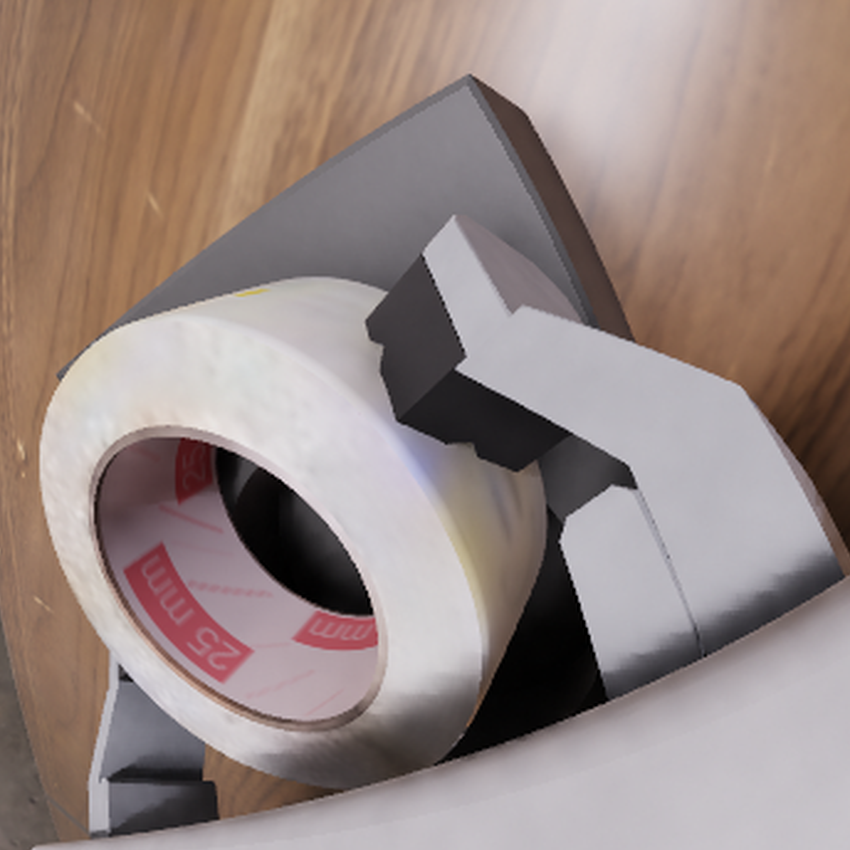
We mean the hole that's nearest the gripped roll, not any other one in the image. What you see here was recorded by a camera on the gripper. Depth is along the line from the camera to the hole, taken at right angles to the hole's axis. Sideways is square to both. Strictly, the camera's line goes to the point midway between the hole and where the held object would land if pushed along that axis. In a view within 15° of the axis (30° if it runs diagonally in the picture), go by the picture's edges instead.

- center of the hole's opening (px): [393, 617]
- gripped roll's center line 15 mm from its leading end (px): [274, 544]
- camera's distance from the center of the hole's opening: 10.3 cm
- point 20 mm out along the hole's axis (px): [338, 697]
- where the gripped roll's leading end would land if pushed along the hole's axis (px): [332, 493]

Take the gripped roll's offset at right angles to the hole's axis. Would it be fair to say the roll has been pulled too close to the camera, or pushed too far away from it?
pulled

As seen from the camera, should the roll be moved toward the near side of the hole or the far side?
far

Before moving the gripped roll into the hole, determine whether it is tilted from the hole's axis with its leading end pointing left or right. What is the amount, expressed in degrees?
right, 2°

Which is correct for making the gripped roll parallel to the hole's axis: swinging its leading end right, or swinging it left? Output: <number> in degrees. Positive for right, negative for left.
-2

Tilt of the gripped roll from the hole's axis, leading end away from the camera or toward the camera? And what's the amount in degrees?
0°
